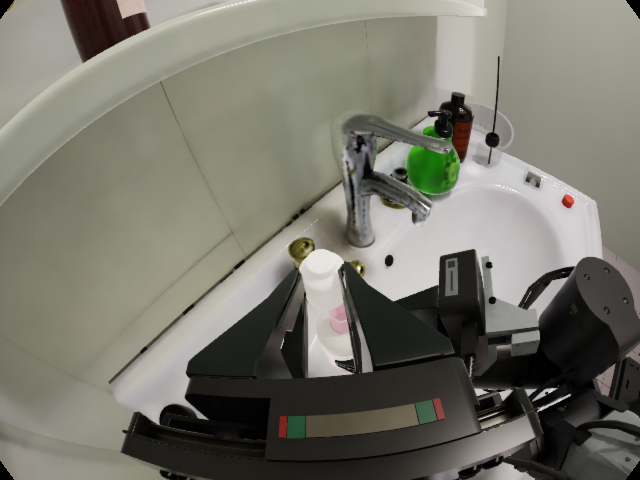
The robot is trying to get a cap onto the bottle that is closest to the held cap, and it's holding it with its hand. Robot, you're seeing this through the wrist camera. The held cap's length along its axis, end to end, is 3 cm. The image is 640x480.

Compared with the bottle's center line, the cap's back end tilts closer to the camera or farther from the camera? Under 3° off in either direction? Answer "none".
none

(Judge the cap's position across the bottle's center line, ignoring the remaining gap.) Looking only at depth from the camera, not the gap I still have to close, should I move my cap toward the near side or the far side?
Toward the far side.

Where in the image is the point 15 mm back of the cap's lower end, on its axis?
(323, 276)

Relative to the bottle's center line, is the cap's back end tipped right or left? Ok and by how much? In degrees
1° right

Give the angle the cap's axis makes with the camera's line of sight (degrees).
29

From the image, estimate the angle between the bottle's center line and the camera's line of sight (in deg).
25

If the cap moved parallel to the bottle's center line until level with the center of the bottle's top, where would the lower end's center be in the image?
(332, 315)

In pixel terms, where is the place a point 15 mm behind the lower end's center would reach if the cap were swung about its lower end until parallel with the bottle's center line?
(323, 276)

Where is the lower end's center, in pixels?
(326, 290)

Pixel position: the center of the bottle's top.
(341, 310)

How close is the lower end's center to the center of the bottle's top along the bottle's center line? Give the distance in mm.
33.5 mm
